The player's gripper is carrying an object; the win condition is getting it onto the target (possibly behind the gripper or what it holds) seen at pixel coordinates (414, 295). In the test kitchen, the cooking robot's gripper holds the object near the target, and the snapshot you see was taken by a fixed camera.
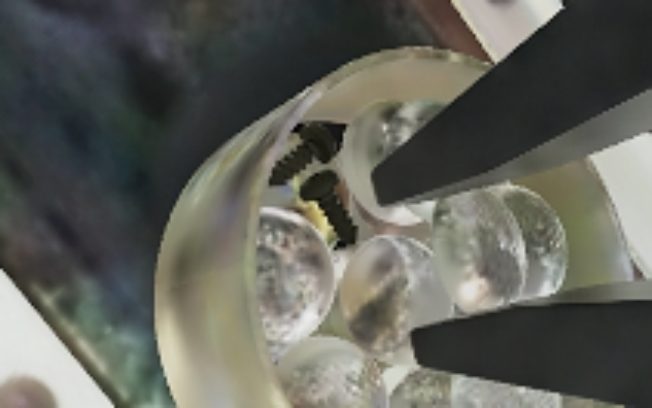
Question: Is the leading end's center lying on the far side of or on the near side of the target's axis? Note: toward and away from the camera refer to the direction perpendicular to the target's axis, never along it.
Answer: far side
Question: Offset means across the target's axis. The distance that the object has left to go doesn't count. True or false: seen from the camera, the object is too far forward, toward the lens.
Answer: False
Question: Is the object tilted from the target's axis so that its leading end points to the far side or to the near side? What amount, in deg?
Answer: 18 degrees to the near side
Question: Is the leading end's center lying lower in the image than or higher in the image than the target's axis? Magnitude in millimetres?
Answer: 3.2 mm higher
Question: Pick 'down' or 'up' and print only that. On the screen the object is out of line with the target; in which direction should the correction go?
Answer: down
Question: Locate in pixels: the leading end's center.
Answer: (470, 252)
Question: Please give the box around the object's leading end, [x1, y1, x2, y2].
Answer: [429, 185, 508, 321]
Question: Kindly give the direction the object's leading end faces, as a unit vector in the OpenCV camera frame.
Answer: [-0.75, 0.23, 0.62]
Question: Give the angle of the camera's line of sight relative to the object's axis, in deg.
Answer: 59
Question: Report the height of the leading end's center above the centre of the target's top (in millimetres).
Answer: 8.3
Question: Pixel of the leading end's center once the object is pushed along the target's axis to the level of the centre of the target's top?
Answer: (425, 264)
